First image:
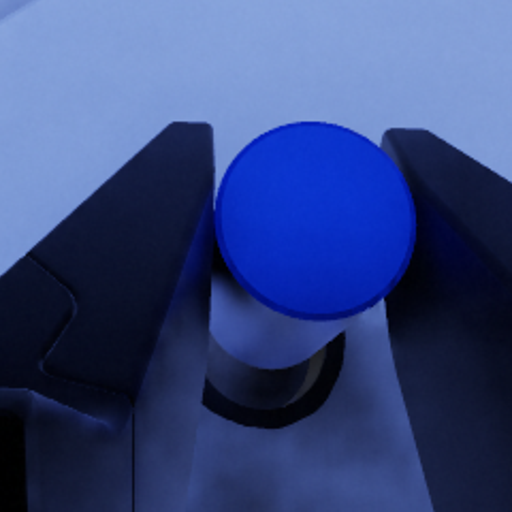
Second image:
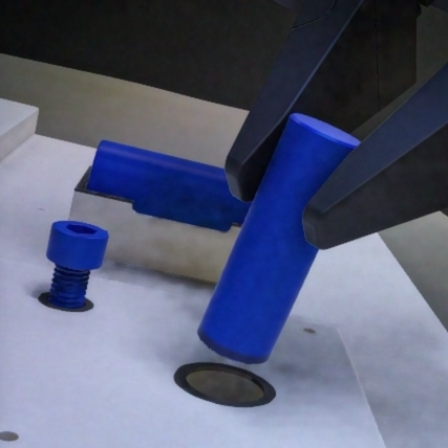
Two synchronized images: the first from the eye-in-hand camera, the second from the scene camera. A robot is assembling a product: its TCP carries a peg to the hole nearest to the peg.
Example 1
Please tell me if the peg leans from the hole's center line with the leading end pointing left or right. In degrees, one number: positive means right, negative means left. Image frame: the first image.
9
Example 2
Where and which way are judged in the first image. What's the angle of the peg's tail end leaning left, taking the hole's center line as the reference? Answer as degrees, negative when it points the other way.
9
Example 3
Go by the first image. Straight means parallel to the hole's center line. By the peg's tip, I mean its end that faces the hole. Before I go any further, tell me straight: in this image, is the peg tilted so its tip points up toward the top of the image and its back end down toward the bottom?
Yes
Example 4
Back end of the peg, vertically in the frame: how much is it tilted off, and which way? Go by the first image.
3°, down
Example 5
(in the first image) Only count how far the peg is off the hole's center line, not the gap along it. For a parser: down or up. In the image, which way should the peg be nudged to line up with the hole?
down
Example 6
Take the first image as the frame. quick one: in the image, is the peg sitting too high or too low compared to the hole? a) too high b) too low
a
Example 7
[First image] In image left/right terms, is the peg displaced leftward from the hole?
Yes
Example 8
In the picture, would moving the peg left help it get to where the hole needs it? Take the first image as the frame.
No
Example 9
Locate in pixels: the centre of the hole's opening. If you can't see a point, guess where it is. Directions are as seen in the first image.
(261, 338)
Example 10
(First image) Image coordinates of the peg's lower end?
(269, 299)
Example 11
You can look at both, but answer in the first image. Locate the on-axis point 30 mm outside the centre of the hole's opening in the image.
(324, 295)
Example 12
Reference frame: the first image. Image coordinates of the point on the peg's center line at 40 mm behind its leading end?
(302, 238)
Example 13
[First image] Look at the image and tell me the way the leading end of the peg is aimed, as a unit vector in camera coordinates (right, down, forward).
[0.01, 0.36, 0.93]
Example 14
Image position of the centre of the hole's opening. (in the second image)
(225, 383)
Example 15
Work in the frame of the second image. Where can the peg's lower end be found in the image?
(232, 345)
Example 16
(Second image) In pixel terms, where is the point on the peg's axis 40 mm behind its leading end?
(309, 174)
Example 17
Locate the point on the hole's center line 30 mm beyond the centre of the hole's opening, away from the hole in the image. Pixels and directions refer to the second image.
(258, 253)
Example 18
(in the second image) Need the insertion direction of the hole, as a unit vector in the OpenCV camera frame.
[-0.27, 0.94, 0.21]
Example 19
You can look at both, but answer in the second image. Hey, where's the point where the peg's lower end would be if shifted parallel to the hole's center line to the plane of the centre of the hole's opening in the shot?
(221, 389)
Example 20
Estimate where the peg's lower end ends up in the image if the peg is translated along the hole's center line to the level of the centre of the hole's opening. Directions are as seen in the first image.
(251, 314)
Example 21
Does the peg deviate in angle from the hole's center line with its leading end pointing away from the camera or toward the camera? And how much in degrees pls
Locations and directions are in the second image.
Away, 2 degrees
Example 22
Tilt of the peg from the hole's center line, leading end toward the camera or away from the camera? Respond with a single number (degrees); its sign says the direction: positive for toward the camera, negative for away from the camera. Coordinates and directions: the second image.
-2
